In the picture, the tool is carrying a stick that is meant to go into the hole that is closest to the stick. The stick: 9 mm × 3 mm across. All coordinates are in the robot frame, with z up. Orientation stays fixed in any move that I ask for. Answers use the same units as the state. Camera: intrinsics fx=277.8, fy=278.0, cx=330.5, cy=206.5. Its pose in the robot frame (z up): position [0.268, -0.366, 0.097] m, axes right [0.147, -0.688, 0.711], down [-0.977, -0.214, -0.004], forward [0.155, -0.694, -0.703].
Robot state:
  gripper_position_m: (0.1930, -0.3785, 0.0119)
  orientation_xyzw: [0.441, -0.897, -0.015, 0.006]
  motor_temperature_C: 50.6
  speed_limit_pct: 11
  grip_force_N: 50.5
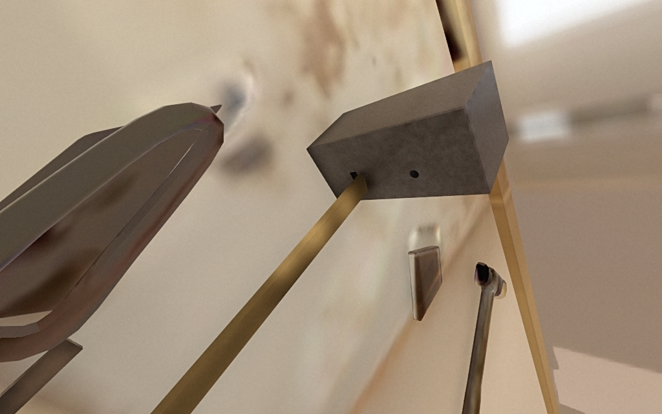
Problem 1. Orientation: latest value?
[0.441, -0.897, -0.015, 0.006]
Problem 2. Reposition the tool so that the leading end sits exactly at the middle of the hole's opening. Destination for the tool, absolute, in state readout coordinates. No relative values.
(0.1940, -0.3778, 0.0089)
